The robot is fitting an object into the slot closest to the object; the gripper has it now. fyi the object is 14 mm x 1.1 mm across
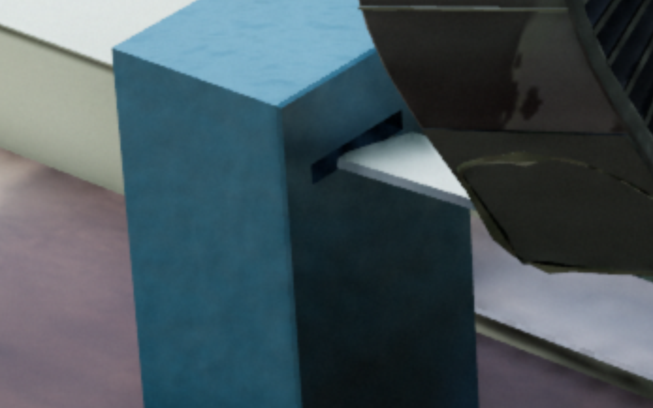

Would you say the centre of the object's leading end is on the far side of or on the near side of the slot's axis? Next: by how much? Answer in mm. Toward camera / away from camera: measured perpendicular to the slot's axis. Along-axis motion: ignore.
0.2 mm to the near side

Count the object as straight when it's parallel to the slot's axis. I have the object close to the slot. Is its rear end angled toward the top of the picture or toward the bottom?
Top

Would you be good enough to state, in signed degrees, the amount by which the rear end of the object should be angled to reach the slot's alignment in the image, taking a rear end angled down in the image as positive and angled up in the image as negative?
+2°

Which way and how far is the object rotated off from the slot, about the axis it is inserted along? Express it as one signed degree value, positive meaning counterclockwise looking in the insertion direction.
-13°

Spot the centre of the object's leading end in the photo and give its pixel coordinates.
x=371, y=148

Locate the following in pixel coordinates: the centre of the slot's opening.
x=357, y=146

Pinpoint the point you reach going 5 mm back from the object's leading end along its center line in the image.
x=408, y=159

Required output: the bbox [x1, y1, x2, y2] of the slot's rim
[310, 109, 402, 185]

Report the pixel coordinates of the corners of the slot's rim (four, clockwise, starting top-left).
x=310, y=164, x=401, y=109, x=402, y=129, x=312, y=185

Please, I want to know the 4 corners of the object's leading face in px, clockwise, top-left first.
x=333, y=156, x=408, y=130, x=407, y=140, x=333, y=166

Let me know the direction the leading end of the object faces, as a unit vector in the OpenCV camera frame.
[-0.83, -0.26, 0.50]

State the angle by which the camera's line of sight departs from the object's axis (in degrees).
58

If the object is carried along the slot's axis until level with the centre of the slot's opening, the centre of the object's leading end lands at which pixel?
x=357, y=143

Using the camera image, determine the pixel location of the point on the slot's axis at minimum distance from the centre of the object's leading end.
x=371, y=151

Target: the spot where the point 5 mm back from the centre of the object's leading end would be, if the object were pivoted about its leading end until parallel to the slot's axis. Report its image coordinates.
x=406, y=160

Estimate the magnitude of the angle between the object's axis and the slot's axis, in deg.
4
